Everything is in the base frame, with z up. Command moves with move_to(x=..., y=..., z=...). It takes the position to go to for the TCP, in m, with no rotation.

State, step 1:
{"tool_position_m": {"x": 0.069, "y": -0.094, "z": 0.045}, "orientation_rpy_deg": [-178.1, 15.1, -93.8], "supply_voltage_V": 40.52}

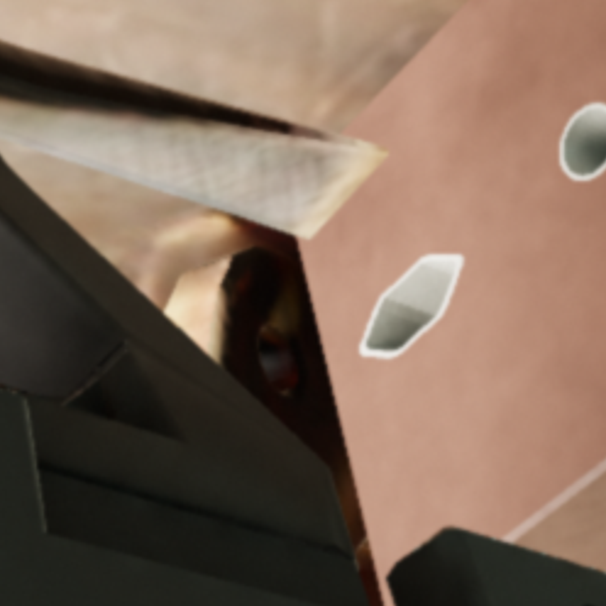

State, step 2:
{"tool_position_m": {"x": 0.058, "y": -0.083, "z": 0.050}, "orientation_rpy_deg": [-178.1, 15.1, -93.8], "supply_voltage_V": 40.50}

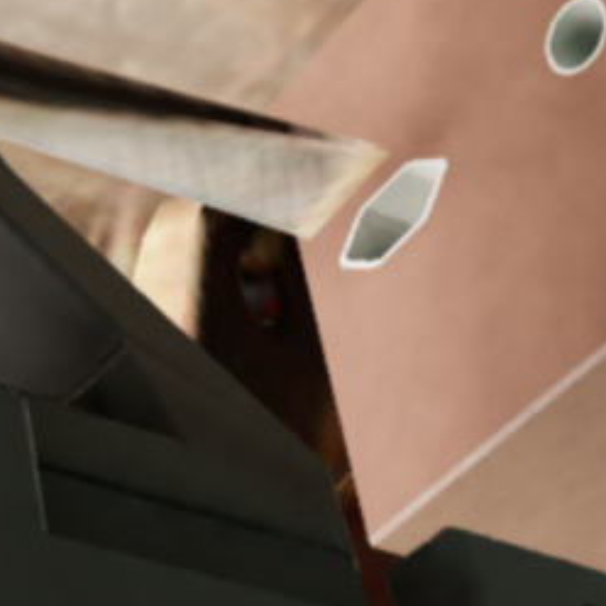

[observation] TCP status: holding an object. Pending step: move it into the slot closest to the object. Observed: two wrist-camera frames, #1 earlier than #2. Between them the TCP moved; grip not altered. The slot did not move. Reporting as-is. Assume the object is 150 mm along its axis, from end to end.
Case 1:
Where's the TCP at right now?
{"x": 0.058, "y": -0.083, "z": 0.050}

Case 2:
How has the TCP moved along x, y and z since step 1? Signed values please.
{"x": -0.011, "y": 0.011, "z": 0.005}

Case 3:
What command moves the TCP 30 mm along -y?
move_to(x=0.058, y=-0.113, z=0.050)
